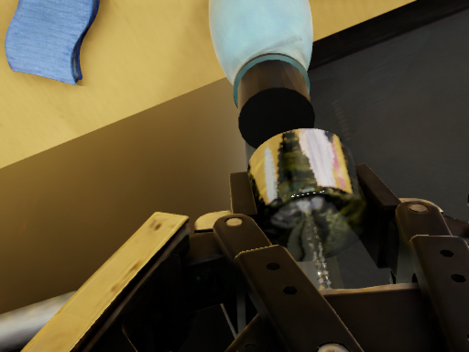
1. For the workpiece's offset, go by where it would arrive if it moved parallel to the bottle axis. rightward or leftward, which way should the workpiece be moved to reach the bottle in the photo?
leftward

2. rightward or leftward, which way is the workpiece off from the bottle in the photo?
rightward

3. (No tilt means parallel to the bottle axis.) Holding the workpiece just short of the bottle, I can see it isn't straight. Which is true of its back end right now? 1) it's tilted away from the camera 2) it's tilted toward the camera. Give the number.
1

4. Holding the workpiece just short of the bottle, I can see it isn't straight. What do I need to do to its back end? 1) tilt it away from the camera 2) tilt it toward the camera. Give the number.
2

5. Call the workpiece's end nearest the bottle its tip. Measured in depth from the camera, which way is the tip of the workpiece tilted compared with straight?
Toward the camera
